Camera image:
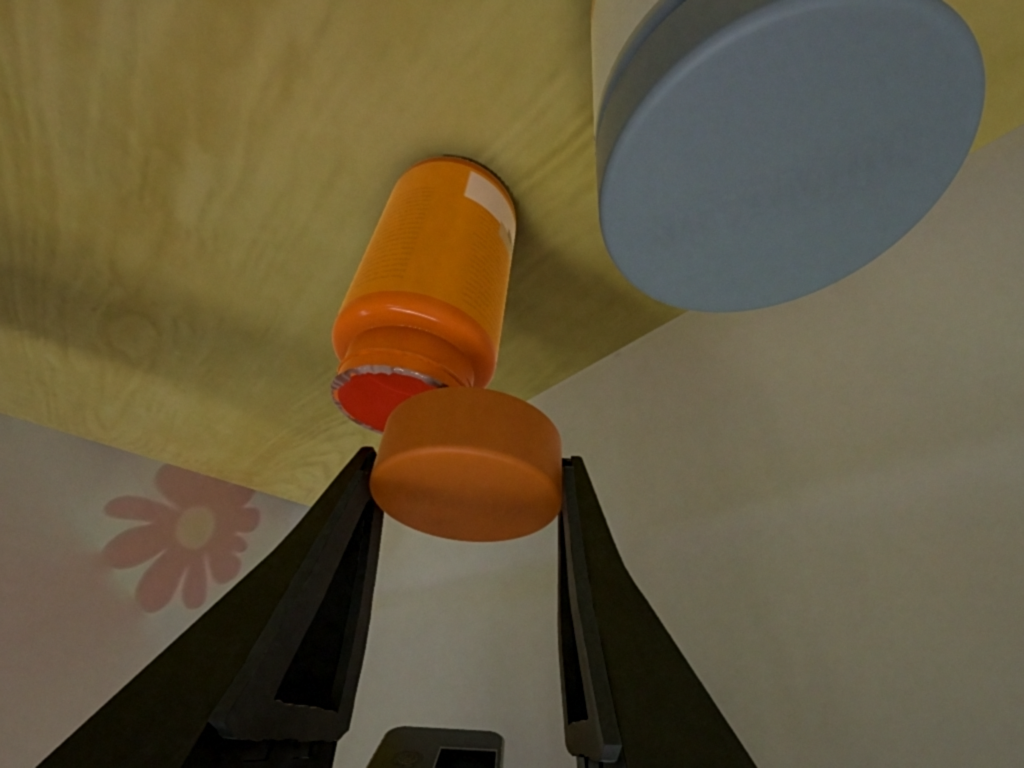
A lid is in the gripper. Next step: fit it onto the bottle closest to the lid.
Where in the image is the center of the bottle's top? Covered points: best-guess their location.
(400, 409)

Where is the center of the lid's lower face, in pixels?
(473, 444)

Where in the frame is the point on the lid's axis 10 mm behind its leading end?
(469, 475)

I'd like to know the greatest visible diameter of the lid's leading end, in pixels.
177

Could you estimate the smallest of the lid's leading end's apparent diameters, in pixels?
101

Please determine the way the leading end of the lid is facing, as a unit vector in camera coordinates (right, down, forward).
[0.06, -0.73, 0.68]

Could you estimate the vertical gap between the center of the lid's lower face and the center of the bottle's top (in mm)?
8

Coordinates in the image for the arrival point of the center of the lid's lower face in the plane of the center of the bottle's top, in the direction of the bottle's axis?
(477, 421)

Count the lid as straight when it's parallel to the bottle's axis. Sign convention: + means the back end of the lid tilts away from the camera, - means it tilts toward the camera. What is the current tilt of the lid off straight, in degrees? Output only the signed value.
-7.4

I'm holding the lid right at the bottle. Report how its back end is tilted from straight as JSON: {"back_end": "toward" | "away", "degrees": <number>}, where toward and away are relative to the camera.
{"back_end": "toward", "degrees": 7.4}
